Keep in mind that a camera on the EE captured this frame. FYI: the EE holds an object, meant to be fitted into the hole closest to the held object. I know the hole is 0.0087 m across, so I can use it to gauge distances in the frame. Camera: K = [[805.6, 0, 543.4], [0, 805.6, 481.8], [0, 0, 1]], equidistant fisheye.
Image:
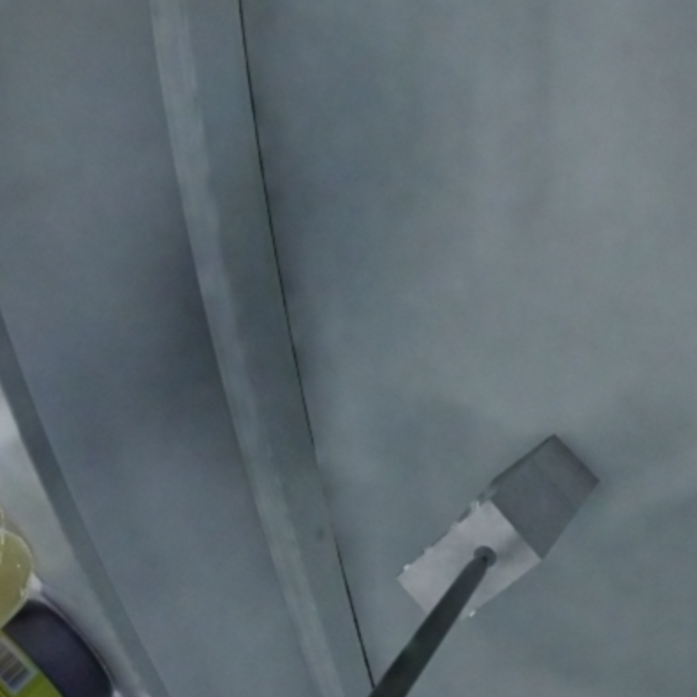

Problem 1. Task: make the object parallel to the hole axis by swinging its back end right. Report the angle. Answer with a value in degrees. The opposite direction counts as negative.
-2.8
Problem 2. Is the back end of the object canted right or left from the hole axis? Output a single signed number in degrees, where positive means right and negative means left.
+2.8
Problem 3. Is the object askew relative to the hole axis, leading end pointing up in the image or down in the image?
Up
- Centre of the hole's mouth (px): (485, 556)
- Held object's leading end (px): (484, 558)
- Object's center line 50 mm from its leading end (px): (437, 624)
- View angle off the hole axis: 29.1 degrees
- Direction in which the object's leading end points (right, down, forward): [0.21, -0.32, 0.92]
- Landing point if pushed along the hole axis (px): (485, 556)
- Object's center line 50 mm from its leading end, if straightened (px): (430, 617)
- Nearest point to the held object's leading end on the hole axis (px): (483, 558)
